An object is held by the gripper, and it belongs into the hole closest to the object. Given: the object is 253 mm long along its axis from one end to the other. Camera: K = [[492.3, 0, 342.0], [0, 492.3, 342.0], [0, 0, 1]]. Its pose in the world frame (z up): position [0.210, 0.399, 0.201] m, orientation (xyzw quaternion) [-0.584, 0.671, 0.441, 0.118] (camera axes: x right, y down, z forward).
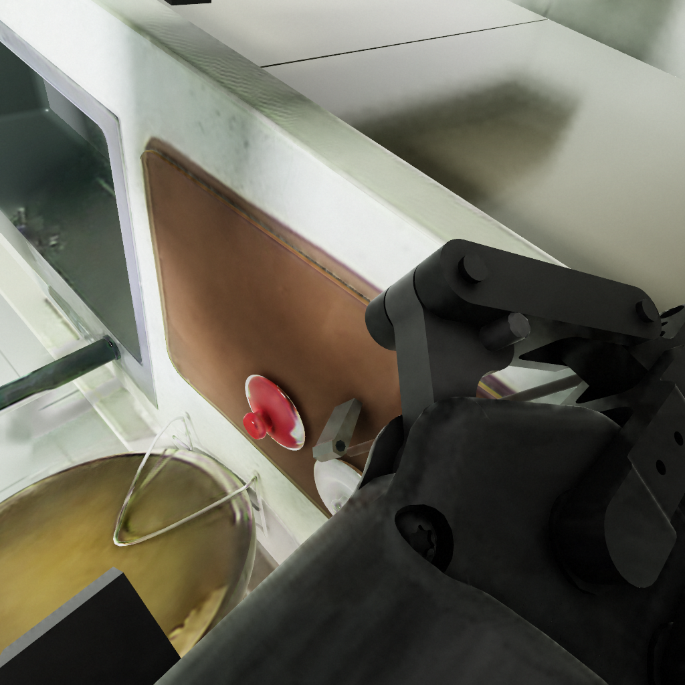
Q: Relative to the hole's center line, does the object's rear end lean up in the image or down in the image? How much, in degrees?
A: 1° up
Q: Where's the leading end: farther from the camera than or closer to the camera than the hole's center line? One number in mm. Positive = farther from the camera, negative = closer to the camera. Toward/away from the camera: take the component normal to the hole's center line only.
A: -4.9
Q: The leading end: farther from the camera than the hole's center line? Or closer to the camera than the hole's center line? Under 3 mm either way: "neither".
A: closer
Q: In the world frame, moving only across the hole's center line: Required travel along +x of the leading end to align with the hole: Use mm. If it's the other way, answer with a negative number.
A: 3.2
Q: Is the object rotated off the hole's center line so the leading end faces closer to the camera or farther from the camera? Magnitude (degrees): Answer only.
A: 0°
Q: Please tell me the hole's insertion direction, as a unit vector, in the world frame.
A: [-0.44, 0.90, 0.00]
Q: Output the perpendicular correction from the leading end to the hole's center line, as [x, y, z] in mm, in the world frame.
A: [3.2, 1.6, -6.6]
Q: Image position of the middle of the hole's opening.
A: [340, 445]
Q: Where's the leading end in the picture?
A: [349, 452]
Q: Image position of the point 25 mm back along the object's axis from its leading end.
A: [369, 446]
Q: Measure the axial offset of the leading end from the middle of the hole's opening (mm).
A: 16.8
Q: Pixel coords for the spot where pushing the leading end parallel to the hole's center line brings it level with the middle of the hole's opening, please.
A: [336, 456]
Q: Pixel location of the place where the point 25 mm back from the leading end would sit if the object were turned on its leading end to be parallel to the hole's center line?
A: [369, 446]
